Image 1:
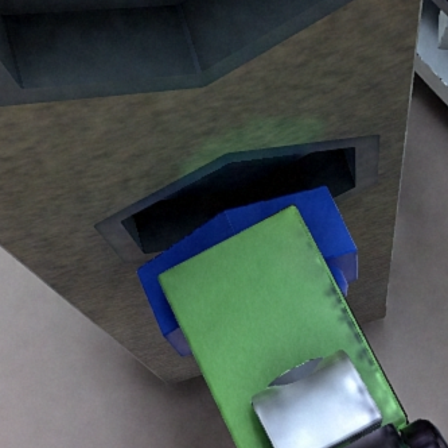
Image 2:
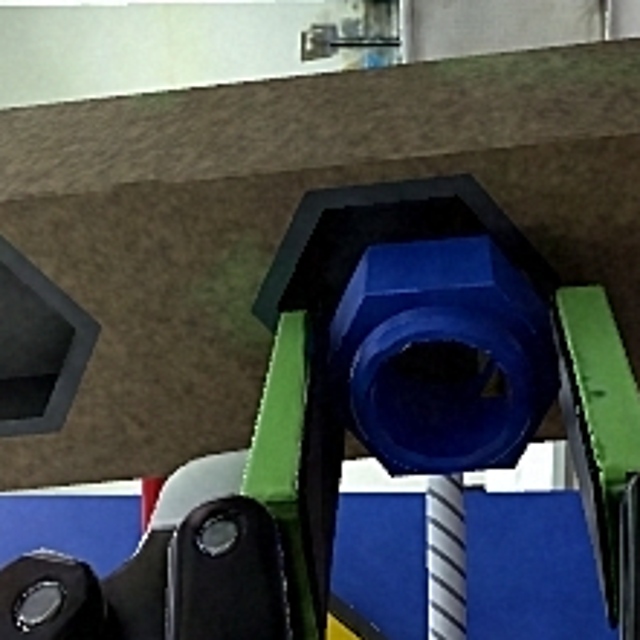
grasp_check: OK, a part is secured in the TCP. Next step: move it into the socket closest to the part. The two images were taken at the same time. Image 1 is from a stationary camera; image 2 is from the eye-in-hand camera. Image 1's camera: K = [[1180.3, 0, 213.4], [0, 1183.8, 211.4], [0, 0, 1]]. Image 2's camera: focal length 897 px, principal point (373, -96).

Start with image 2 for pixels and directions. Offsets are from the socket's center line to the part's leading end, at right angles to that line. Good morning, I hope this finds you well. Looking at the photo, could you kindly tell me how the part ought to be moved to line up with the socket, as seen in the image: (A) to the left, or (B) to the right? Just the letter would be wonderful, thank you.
A
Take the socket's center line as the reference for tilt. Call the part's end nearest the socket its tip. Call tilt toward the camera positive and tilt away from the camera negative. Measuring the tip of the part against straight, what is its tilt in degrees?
-6.7°
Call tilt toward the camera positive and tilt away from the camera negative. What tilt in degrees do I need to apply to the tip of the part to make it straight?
+6.7°
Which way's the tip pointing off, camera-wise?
Away from the camera.
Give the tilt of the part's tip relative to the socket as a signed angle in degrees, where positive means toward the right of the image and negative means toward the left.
+1.7°
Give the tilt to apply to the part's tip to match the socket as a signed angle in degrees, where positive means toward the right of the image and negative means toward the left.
-1.7°
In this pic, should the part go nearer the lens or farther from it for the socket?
Nearer
